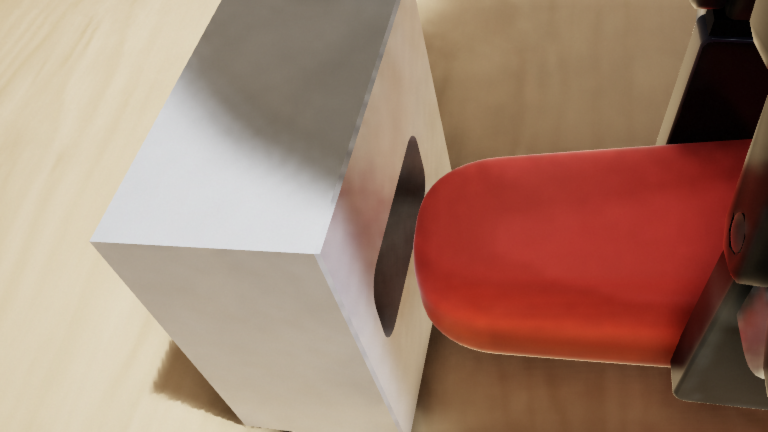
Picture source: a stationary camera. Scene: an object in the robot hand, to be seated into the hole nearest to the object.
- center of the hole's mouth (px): [401, 232]
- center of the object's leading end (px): [419, 250]
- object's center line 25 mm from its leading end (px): [553, 249]
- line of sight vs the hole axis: 74.4°
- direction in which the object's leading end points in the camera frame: [-0.97, 0.02, 0.25]
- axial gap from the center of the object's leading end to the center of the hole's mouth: 3.5 mm
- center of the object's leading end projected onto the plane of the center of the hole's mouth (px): [401, 249]
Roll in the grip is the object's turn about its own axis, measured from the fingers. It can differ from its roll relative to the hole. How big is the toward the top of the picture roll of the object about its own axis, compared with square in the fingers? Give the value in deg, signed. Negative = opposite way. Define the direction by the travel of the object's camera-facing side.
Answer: -0.9
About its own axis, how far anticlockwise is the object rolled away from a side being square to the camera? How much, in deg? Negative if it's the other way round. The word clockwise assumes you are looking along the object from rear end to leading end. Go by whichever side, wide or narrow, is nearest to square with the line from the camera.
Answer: -35.4
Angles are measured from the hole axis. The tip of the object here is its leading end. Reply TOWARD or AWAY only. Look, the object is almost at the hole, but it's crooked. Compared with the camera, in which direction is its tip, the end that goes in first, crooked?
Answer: TOWARD
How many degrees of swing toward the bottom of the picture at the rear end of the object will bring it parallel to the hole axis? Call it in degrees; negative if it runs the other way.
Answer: 3.2
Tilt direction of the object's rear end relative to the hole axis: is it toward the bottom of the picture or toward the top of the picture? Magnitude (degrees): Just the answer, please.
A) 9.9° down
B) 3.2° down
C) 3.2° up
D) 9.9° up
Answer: C
